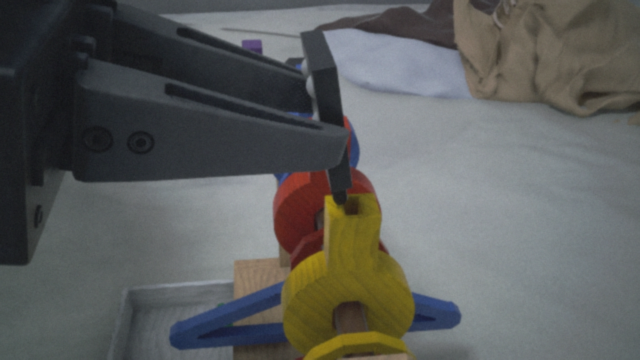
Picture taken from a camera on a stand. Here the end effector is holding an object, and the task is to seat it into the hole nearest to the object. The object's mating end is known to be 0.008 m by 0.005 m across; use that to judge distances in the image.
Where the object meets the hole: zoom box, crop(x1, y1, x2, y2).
crop(280, 150, 380, 250)
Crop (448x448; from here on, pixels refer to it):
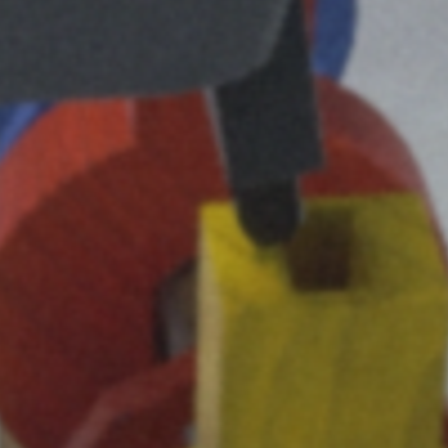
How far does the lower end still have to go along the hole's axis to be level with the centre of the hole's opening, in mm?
1 mm
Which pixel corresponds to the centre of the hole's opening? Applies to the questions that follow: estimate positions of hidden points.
(325, 248)
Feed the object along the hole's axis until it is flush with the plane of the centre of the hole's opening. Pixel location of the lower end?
(267, 237)
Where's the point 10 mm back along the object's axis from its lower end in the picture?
(252, 121)
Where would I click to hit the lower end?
(268, 224)
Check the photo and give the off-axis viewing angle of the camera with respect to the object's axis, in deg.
52.6 degrees
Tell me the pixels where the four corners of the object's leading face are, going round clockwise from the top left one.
(236, 203), (285, 193), (301, 246), (250, 256)
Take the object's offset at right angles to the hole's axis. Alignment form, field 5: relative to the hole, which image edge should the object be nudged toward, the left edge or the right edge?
Right edge
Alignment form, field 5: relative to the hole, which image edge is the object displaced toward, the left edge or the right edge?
Left edge
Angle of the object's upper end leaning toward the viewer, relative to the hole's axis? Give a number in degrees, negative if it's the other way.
2.3
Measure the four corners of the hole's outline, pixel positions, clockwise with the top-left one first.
(271, 213), (358, 208), (381, 283), (290, 289)
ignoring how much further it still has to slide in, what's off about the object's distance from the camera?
it's too far
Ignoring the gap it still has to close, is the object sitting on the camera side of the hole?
No
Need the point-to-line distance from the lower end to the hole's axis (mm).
5 mm
